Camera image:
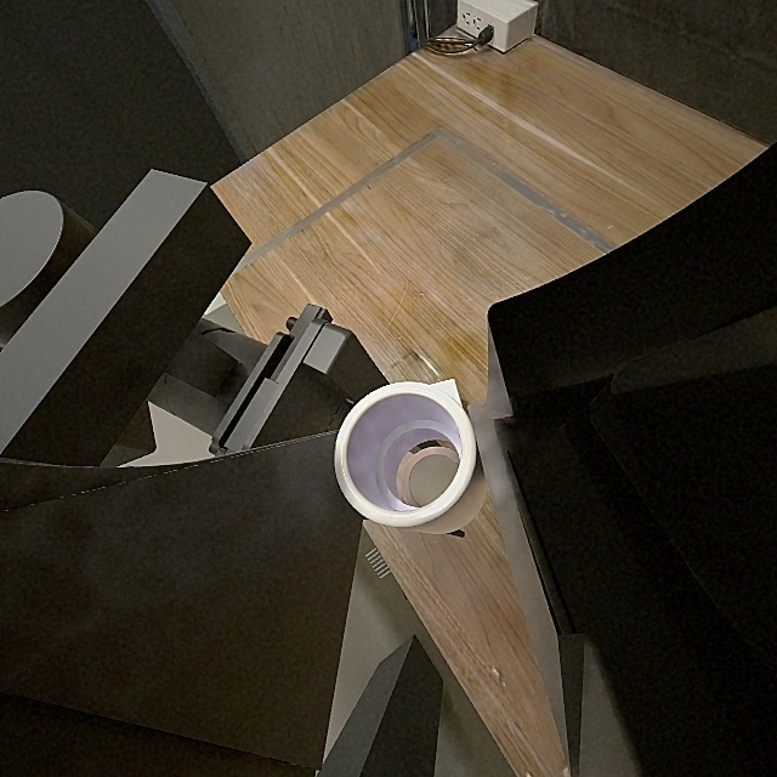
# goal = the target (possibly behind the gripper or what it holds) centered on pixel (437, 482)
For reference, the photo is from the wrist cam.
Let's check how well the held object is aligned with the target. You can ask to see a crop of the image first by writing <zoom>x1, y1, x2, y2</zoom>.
<zoom>360, 410, 530, 580</zoom>
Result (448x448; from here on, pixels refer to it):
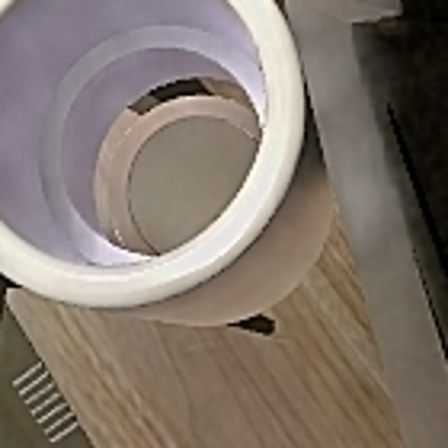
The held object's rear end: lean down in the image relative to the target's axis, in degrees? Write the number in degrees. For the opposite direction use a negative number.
-4
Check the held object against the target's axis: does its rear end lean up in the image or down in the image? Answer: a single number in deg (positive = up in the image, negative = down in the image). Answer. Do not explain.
4
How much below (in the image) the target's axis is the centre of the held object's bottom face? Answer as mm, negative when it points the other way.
0.2
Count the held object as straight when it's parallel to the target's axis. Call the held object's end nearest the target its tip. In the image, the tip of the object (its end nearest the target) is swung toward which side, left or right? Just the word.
right
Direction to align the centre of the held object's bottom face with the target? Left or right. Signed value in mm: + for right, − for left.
-0.3
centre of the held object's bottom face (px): [198, 183]
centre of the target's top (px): [201, 190]
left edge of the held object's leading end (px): [72, 188]
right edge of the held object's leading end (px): [335, 177]
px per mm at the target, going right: 7.3
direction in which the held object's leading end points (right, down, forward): [0.30, 0.39, 0.87]
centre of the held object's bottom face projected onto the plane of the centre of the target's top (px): [203, 192]
